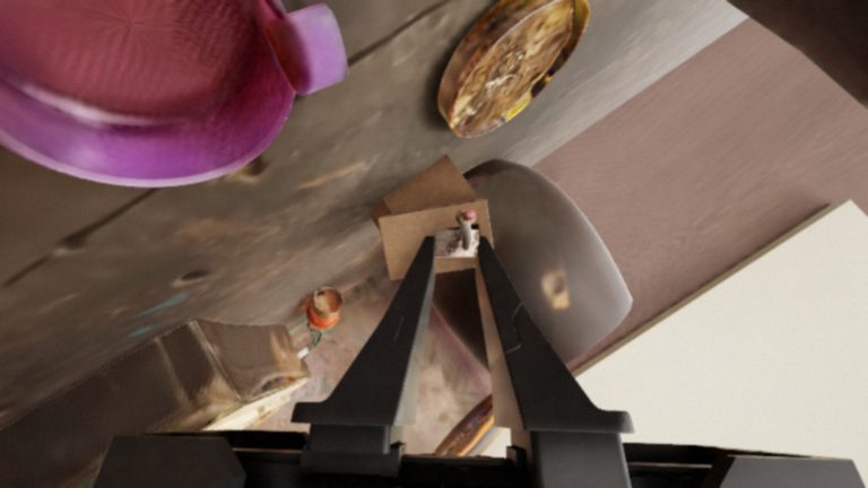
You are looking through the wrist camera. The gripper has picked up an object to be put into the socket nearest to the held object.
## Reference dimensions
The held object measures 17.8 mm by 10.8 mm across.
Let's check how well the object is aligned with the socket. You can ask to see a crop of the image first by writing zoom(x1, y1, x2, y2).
zoom(380, 210, 510, 340)
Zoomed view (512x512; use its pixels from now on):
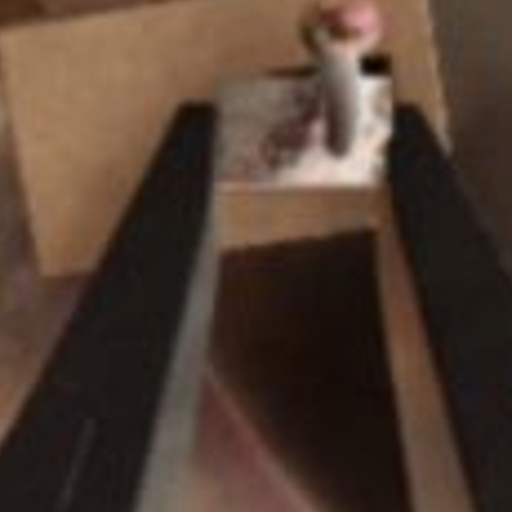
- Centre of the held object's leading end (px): (298, 137)
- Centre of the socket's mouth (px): (323, 111)
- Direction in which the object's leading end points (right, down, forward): [0.01, 0.08, 1.00]
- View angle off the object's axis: 5°
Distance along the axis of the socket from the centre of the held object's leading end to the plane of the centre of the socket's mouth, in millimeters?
Can't tell exactly when looking along the axis: probably 14 to 32 mm. A look from the side would settle it.
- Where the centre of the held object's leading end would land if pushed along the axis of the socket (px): (298, 109)
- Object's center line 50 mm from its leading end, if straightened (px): (300, 239)
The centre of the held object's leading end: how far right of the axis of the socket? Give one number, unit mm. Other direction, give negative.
-3.2
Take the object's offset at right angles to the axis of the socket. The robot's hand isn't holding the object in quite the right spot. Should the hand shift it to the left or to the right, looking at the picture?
It should shift it to the right.
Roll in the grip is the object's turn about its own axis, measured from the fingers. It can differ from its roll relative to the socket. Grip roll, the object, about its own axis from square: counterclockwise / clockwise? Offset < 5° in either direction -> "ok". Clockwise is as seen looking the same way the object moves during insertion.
ok
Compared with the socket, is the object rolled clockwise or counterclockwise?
Clockwise
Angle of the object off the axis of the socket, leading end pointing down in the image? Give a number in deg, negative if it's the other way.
+13
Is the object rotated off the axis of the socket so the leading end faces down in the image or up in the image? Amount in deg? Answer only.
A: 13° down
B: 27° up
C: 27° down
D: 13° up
A
